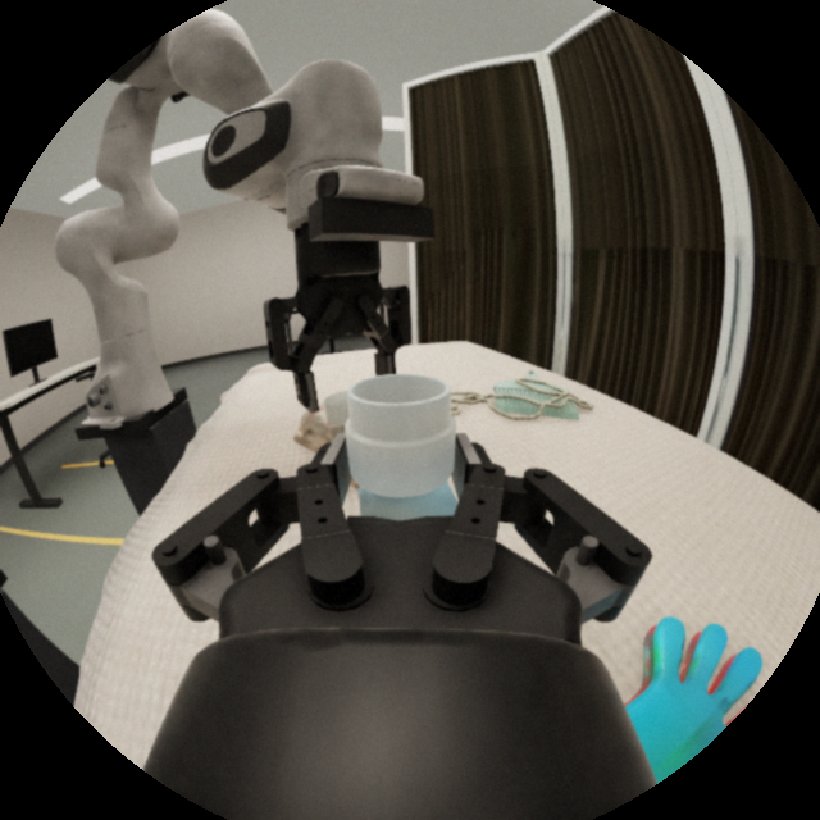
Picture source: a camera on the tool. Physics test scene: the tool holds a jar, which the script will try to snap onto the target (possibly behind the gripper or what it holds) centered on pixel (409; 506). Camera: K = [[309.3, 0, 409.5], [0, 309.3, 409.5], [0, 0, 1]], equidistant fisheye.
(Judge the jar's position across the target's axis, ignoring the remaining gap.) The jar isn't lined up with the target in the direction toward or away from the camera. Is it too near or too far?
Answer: Too far
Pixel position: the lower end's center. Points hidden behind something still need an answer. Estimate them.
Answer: [401, 467]
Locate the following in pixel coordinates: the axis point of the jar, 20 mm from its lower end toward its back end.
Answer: [400, 430]
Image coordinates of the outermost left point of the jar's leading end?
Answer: [351, 469]
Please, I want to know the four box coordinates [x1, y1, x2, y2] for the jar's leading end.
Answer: [350, 443, 453, 498]
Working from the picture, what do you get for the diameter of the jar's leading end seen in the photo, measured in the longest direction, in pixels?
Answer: 102
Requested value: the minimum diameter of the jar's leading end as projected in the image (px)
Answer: 55
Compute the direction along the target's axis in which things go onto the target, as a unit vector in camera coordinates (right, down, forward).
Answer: [0.04, 0.93, 0.38]
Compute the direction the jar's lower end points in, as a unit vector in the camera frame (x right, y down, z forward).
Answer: [0.02, 0.93, 0.36]
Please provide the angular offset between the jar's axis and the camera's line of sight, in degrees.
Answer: 58
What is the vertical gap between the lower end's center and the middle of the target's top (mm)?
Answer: 22.4
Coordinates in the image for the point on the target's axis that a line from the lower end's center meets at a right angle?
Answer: [407, 470]
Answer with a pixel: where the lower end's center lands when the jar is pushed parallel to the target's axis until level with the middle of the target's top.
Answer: [404, 502]
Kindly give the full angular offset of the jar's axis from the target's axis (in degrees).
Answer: 1
